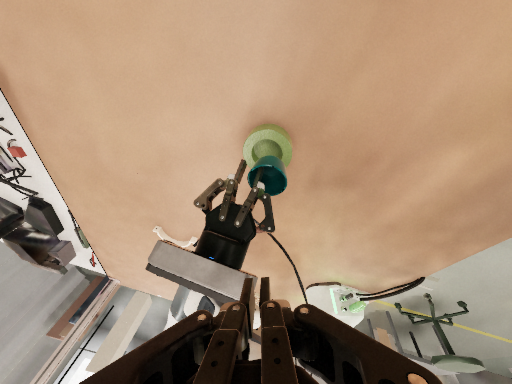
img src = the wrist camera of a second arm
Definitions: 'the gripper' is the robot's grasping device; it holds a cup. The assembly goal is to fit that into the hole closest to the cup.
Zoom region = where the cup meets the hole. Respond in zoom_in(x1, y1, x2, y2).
zoom_in(220, 100, 320, 200)
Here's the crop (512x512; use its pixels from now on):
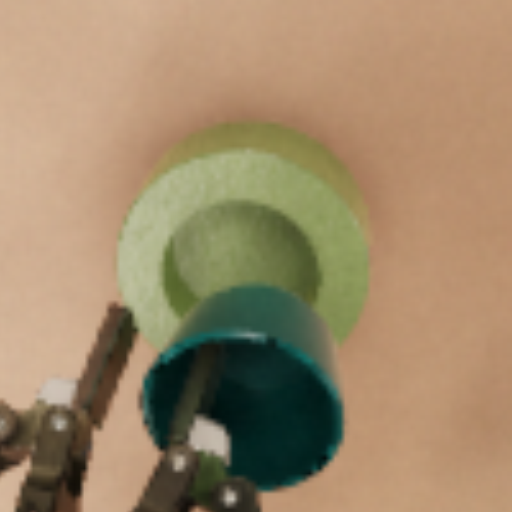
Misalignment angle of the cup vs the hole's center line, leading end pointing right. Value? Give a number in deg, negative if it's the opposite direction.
1
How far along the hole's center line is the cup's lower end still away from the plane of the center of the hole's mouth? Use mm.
Unclear at this size: probably 7 to 43 mm. A closer look would help.
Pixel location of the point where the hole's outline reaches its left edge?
[161, 259]
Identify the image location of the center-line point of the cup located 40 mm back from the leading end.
[242, 409]
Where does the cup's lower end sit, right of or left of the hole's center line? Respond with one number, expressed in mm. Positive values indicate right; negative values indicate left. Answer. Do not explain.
12.4
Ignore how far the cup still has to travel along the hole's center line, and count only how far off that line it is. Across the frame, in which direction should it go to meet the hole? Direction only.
left
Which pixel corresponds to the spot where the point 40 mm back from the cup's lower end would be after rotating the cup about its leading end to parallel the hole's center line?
[247, 402]
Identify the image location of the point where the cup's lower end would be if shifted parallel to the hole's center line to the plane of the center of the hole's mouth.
[270, 292]
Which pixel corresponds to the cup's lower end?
[260, 337]
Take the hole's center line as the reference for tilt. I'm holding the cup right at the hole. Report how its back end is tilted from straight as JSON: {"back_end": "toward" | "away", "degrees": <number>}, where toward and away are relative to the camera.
{"back_end": "away", "degrees": 5}
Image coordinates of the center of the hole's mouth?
[239, 278]
